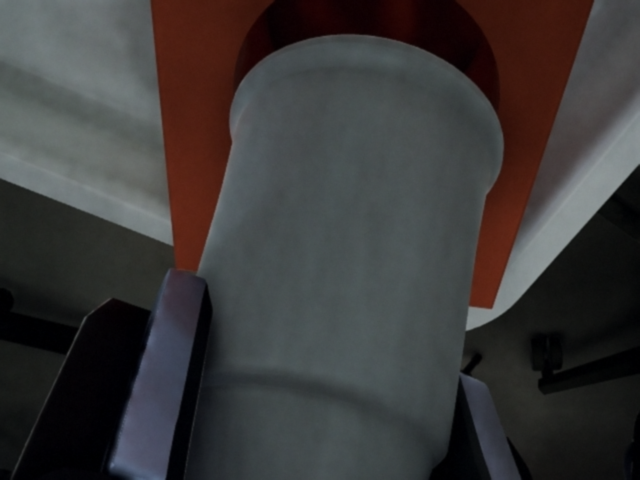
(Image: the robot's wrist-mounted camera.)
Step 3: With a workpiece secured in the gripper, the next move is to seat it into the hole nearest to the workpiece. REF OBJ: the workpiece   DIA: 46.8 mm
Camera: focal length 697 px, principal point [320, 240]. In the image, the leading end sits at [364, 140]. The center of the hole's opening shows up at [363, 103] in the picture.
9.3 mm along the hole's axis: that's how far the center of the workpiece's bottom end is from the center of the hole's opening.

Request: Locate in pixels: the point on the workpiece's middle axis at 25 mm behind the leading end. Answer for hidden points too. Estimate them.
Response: [338, 261]

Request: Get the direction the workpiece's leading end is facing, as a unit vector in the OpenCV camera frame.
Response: [0.19, -0.82, 0.54]

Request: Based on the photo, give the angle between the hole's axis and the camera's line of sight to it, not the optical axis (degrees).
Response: 29.4

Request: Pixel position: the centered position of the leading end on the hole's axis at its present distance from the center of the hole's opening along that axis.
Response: [360, 130]

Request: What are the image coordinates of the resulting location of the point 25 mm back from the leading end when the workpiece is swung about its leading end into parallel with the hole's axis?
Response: [353, 233]

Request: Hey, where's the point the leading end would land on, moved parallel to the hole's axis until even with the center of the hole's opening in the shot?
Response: [367, 113]

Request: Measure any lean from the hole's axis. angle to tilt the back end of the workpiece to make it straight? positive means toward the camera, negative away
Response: +15.9°

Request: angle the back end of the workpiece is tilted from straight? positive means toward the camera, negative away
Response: -15.9°

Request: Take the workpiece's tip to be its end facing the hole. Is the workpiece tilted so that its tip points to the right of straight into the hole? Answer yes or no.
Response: yes

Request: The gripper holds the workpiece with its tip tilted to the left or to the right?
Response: The tip is tilted to the right.

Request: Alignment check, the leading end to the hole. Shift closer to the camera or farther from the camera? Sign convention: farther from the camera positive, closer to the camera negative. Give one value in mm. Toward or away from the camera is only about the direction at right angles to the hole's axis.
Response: -2.0

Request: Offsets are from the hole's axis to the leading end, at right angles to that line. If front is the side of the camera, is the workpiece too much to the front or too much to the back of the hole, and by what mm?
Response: Too much to the back, 2.0 mm.

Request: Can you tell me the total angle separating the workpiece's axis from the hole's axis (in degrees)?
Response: 16.4
